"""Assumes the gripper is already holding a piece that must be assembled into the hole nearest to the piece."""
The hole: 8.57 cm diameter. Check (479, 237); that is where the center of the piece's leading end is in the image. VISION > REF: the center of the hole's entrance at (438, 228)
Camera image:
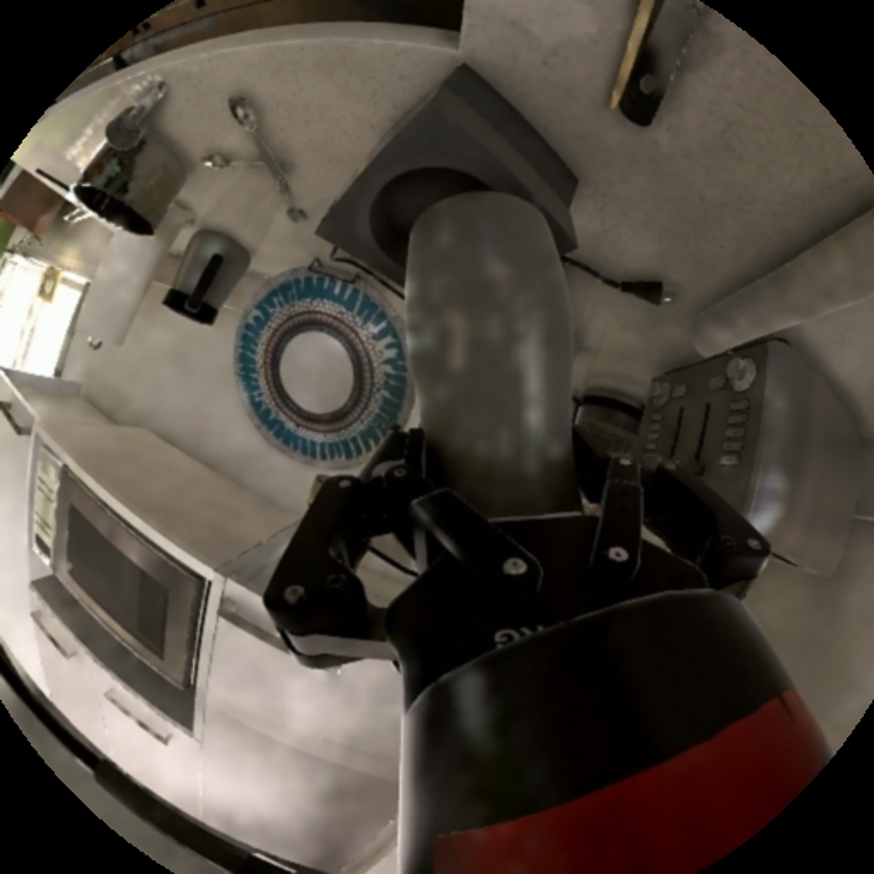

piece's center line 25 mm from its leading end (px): (483, 271)
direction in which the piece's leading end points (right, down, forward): [-0.03, -0.99, 0.13]
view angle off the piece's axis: 50 deg
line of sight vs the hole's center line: 35 deg
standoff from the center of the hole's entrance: 10.8 mm
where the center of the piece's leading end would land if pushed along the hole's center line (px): (480, 227)
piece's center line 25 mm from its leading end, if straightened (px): (477, 263)
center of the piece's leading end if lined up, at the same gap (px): (436, 237)

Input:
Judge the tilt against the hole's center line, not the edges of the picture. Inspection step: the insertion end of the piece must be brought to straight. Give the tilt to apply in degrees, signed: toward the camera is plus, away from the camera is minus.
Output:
-13°

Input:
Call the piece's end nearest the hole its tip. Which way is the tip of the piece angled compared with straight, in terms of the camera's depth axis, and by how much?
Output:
Toward the camera, 13°

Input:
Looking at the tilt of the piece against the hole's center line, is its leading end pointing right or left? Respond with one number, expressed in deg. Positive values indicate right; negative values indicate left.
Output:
-10

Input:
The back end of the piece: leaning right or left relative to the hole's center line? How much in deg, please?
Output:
10 deg right

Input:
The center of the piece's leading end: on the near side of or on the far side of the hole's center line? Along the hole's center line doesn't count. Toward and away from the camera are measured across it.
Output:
near side

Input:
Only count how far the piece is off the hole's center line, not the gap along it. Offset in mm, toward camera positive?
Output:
5.3 mm
